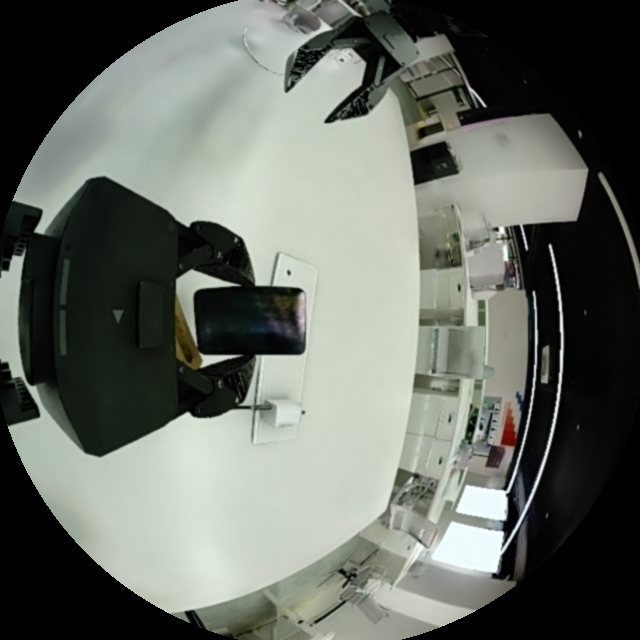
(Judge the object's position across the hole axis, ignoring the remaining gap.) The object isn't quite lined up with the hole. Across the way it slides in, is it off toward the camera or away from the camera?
away

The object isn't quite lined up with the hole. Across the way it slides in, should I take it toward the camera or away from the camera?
toward

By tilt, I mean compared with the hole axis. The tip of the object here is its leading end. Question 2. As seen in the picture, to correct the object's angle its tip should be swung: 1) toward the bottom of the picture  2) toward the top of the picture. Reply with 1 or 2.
1

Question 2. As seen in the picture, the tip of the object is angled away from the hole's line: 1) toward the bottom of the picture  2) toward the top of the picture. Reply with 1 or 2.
2

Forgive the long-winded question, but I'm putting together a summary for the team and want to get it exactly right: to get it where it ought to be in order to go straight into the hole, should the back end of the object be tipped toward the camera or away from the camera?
Away

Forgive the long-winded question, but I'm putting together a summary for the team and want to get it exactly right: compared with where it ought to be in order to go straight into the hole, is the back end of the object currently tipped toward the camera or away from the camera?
Toward

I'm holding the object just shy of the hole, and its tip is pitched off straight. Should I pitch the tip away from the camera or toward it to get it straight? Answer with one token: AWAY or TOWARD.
TOWARD
